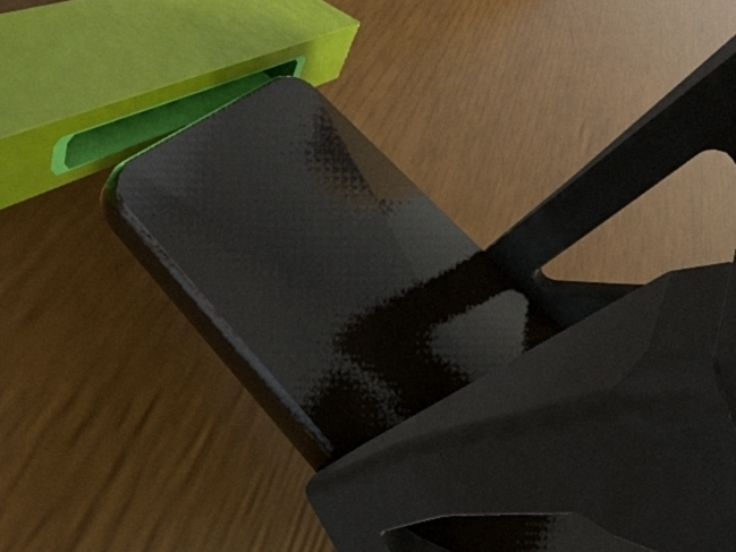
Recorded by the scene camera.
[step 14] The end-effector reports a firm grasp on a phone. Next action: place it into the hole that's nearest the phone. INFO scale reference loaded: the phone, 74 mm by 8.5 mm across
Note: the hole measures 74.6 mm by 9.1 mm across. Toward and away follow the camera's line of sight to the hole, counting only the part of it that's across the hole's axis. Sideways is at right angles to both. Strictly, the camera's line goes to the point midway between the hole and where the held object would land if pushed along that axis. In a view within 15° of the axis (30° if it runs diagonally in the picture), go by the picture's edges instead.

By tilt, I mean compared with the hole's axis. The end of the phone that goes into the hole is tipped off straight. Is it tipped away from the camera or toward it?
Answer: toward
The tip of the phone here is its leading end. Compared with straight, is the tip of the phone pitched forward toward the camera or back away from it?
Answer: The tip is pitched forward toward the camera.
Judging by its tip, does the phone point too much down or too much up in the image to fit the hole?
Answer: up
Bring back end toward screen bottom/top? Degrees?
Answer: Toward screen top, 8°
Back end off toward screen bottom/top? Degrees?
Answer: Toward screen bottom, 8°
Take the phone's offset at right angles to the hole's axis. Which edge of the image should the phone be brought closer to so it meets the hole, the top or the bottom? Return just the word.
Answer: top
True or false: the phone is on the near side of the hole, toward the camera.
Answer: True
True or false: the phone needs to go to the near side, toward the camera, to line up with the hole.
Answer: False
